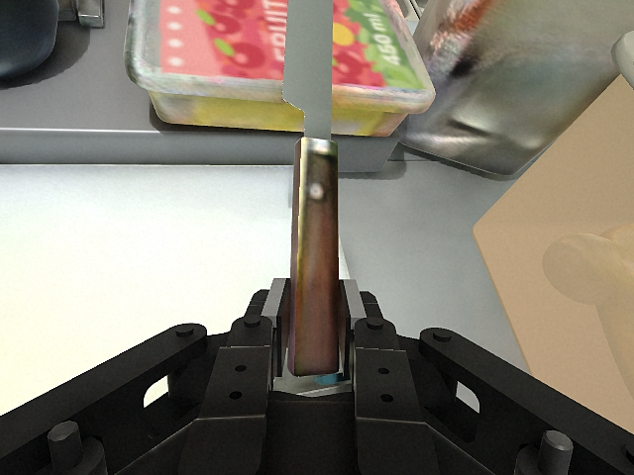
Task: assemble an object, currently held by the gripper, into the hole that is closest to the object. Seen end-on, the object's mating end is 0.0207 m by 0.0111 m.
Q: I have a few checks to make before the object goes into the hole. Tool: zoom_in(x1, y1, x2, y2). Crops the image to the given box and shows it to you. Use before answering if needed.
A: zoom_in(190, 190, 450, 450)
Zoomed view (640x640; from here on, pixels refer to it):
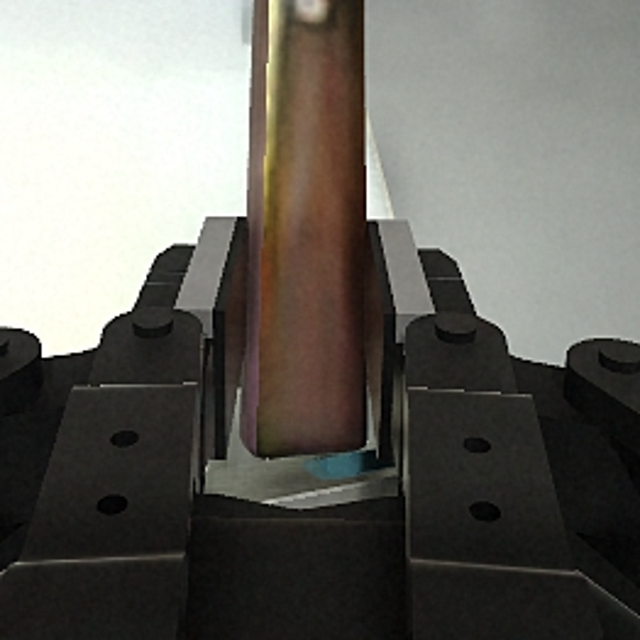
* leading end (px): (303, 450)
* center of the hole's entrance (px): (384, 457)
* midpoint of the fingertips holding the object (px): (306, 289)
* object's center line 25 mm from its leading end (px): (305, 299)
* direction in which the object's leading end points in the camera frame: [-0.01, 1.00, -0.07]
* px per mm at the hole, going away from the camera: 1.6
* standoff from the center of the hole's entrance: 2.3 mm
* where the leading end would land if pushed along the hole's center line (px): (304, 464)
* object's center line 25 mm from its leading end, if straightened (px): (289, 300)
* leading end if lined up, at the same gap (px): (382, 443)
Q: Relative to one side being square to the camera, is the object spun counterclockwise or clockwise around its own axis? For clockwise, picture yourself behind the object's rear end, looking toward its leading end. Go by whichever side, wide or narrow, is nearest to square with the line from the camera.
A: counterclockwise
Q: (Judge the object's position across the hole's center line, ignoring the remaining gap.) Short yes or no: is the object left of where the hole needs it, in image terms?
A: Yes
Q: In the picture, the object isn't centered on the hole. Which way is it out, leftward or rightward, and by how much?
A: Leftward, 13.3 mm
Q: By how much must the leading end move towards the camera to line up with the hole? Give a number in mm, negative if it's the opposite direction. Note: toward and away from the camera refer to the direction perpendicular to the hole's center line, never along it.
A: 0.2
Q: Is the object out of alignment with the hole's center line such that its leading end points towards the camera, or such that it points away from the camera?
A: away
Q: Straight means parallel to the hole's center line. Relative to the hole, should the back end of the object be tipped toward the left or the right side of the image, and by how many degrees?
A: Toward the left side, 6 degrees
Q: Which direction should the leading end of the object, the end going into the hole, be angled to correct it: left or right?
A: right
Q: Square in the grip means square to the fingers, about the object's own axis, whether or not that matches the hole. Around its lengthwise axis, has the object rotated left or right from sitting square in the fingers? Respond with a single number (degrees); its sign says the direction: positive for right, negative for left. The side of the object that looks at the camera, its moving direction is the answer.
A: 20
